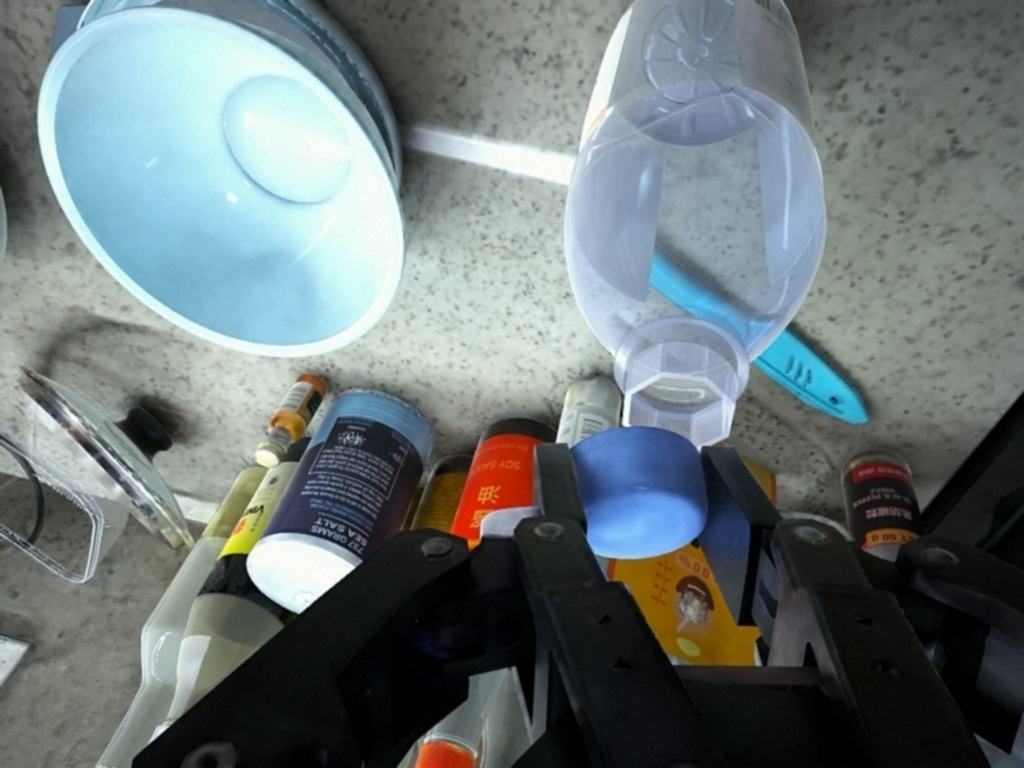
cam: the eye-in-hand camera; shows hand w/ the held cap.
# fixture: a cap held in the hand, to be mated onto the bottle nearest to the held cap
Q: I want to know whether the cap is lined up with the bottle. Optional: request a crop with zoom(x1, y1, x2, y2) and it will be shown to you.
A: zoom(490, 290, 850, 650)
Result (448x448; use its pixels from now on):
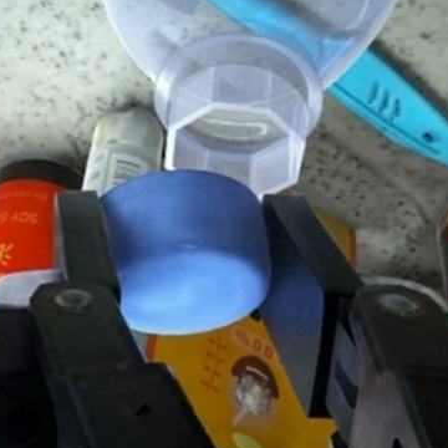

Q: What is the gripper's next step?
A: Tilt the cap's rear end 11 degrees left and 8 degrees closer to the camera, pivoting on its leading end. Shift the cap 9.7 mm right and 5.3 mm closer to the camera. Then guide it straight on.
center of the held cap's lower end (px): [173, 222]
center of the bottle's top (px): [233, 155]
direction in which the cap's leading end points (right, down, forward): [0.00, -0.75, 0.66]
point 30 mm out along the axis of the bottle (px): [225, 280]
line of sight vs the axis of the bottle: 43 degrees
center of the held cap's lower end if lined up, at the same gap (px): [229, 208]
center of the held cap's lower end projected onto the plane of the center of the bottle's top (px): [179, 170]
